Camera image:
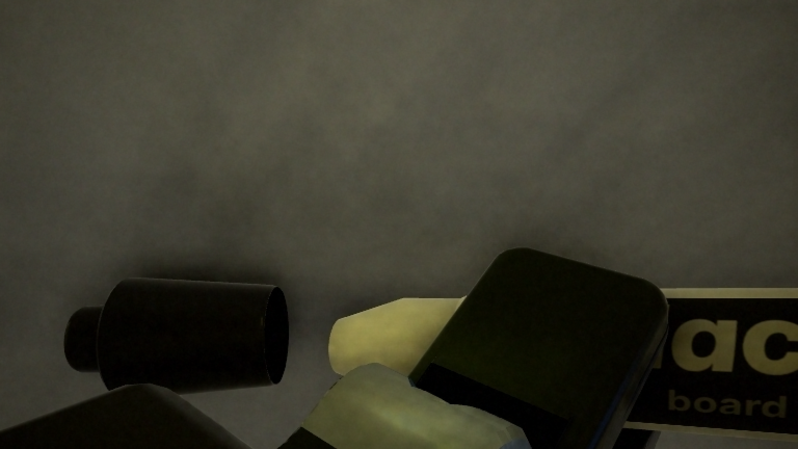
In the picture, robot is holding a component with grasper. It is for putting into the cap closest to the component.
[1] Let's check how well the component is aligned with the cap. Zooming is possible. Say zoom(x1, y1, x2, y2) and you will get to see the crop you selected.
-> zoom(240, 249, 440, 449)
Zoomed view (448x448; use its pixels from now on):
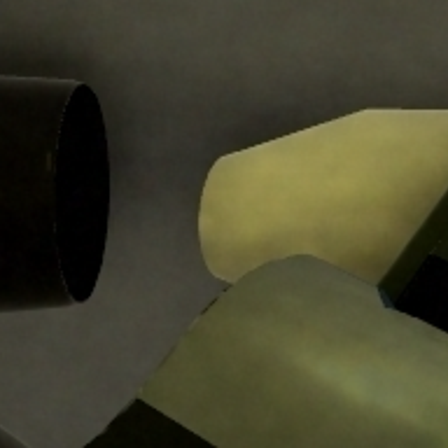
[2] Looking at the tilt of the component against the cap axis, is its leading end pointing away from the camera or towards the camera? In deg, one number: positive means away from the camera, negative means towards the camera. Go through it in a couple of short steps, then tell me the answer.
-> If it were straight, the component would be seen about 81° from end-on
It's seen about 65° from end-on
Its rear end leans 81 - 65 = 16° towards the camera, so its leading end points away from the camera
Final answer: 16
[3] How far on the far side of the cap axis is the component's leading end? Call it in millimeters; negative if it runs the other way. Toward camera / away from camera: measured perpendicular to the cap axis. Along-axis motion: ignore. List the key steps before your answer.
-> Leading end at [225, 216], cap at [78, 191]
Gap along the axis ≈ 9.9 mm
Pushed straight in, it lands at [77, 219]
Its miss has a component of 0.5 px towards the camera
Scale that way ≈ 3.89 px/mm
Offset = 0.5 / 3.89 = 0.1 mm
Final answer: -0.1
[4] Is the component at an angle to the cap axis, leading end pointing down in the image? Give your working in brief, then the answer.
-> Leading end at [225, 216]
10 mm back along its center line: [367, 222]
If it were straight, that would be at [375, 213]
The difference has a component of 7.9 px down in the image
At about 15.65 px/mm, that's 7.9 / 15.65 = 0.5 mm
Its rear end leans asin(0.5 / 10) = 3° that way, so its leading end points up in the image
Final answer: no
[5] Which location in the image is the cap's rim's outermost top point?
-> [80, 83]
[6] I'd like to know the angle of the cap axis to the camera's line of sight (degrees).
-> 75
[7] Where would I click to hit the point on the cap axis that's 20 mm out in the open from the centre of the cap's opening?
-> [375, 185]
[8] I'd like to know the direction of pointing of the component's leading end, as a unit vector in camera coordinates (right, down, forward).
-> [-0.94, 0.03, 0.33]
